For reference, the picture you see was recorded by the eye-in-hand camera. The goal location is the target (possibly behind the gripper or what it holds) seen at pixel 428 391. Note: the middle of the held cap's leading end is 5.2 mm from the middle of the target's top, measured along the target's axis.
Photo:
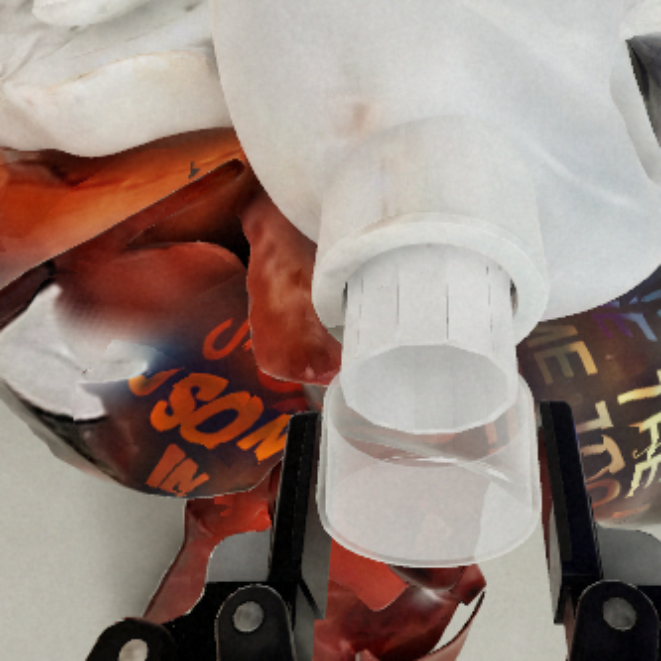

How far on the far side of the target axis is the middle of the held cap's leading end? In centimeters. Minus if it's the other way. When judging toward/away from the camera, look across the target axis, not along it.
0.0
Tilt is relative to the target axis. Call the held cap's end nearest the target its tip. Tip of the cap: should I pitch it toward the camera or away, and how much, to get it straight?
Toward, 6°
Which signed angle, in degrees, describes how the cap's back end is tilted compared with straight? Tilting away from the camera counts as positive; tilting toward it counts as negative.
-6°
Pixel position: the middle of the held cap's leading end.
(427, 411)
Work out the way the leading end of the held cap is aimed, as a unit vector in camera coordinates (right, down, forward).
[0.06, -0.72, 0.69]
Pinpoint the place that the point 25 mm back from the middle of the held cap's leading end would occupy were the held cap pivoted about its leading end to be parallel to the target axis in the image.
(426, 521)
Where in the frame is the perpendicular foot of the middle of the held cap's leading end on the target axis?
(428, 411)
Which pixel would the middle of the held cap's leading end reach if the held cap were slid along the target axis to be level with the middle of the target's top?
(427, 392)
